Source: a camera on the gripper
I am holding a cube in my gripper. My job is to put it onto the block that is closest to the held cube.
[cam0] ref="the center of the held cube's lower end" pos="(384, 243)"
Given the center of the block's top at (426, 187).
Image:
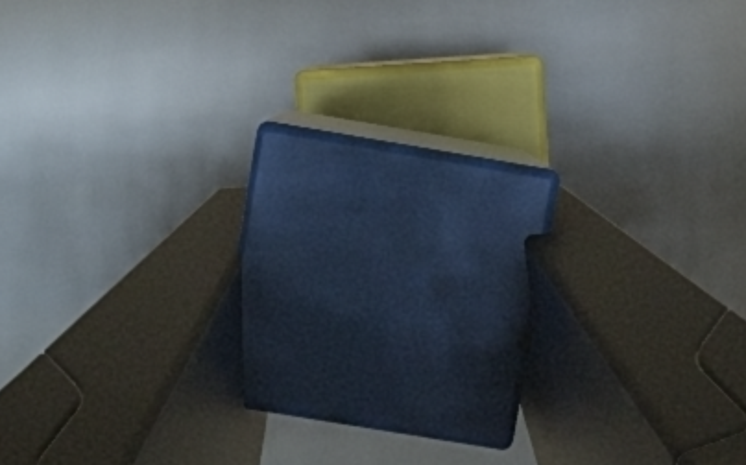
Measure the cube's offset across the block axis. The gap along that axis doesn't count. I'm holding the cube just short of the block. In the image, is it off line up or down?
down

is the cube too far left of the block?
yes

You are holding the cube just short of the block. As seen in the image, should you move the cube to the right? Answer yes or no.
Yes

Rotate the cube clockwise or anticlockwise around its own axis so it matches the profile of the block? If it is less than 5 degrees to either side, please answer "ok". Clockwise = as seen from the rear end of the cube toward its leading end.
anticlockwise

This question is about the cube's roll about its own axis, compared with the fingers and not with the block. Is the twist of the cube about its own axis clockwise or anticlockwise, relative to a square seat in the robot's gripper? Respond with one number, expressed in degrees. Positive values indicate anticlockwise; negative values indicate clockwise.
-13.3

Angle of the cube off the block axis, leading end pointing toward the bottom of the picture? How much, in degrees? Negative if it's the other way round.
0.9
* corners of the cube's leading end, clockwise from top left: (281, 108), (525, 149), (485, 376), (243, 337)
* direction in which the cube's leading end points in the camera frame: [-0.02, -0.07, 1.00]
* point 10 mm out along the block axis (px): (429, 198)

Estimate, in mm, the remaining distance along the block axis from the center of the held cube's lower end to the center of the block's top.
Unclear when looking along the axis: probably 0 to 13 mm. A look from the side would help.
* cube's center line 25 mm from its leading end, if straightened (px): (384, 291)
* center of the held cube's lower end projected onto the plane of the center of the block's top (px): (384, 232)
